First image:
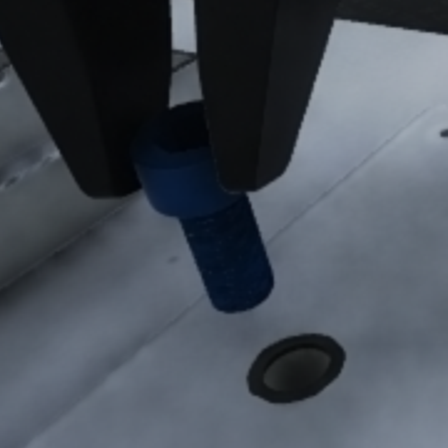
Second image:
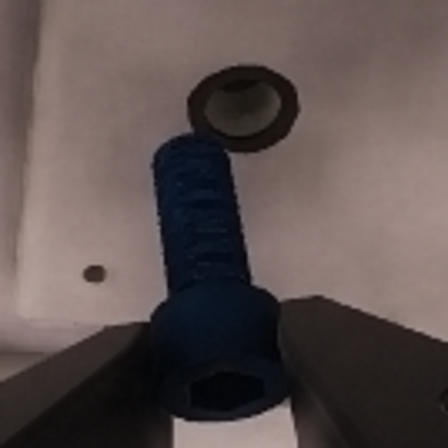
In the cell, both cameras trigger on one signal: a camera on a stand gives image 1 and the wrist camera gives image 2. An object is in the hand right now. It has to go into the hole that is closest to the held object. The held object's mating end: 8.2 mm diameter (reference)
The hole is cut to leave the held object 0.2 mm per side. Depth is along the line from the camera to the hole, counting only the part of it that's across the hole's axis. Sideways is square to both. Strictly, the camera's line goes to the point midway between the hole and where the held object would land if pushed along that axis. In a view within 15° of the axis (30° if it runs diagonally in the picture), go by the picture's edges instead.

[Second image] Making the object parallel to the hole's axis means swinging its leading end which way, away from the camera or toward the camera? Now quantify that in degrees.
away, 11°

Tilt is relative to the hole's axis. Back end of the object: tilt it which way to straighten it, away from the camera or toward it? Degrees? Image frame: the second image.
Toward the camera, 11°

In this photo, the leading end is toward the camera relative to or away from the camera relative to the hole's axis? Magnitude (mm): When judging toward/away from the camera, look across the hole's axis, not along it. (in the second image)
toward, 2.5 mm

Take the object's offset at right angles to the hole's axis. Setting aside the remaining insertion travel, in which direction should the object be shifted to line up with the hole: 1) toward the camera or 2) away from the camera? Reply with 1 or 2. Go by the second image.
2

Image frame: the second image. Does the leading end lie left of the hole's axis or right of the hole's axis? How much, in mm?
left, 6.6 mm
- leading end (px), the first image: (243, 290)
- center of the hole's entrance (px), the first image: (296, 366)
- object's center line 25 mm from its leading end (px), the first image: (193, 151)
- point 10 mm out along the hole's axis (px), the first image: (283, 307)
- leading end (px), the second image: (190, 159)
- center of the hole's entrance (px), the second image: (243, 110)
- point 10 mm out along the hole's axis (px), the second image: (253, 165)
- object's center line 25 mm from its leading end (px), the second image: (221, 363)
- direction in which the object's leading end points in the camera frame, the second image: [-0.08, -0.79, 0.61]
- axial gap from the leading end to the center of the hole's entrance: 10.6 mm
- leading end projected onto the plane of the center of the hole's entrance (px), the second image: (184, 101)
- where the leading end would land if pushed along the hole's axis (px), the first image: (257, 352)
